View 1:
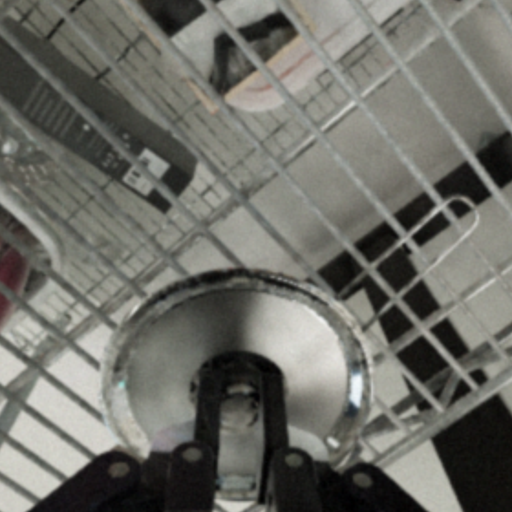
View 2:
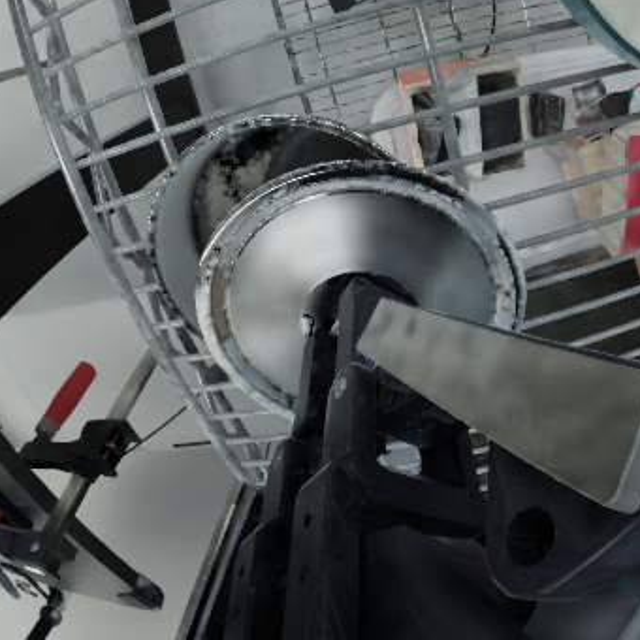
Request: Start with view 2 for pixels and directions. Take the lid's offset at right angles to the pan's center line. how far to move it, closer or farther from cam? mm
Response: closer, 3.4 mm
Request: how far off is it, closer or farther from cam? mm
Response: farther, 3.4 mm
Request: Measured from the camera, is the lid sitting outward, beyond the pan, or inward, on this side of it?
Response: Outward
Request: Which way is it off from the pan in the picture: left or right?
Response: Right
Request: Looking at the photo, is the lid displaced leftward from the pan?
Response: No
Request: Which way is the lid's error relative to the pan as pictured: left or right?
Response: Right
